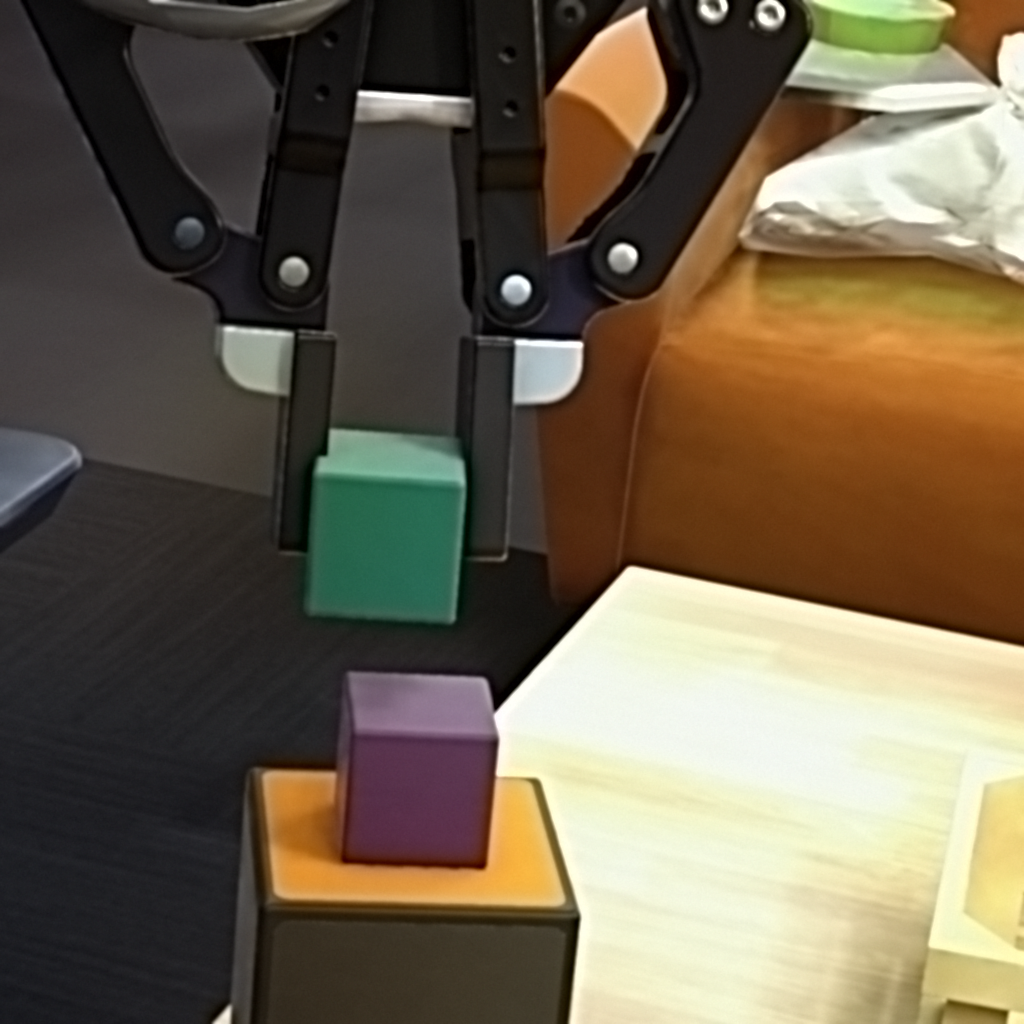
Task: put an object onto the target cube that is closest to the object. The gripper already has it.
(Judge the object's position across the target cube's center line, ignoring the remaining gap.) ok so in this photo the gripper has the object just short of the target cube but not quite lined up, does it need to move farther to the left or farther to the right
farther to the right

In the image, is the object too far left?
Yes

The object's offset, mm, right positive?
-9 mm

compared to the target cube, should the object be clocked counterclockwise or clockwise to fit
counterclockwise

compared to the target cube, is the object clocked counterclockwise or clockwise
clockwise

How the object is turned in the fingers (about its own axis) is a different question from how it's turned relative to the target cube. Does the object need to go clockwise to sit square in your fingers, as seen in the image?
No

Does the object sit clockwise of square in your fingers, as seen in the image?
Yes

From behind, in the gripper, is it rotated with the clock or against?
with

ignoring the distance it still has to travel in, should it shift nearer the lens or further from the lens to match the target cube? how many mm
nearer the lens, 7 mm

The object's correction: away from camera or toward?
Toward the camera.

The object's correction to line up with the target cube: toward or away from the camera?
Toward
